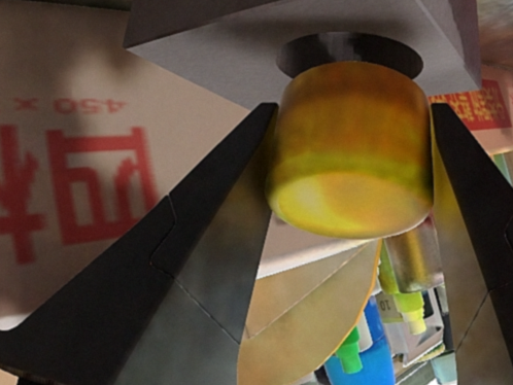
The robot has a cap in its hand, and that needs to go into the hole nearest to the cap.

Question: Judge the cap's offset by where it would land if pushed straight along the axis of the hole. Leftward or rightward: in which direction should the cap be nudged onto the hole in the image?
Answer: Leftward
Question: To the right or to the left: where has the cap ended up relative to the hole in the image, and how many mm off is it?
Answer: To the right, 2 mm
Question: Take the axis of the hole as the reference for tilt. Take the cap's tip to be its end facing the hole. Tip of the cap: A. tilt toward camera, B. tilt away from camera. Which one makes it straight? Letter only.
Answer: A
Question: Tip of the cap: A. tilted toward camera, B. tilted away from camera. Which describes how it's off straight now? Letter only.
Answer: B
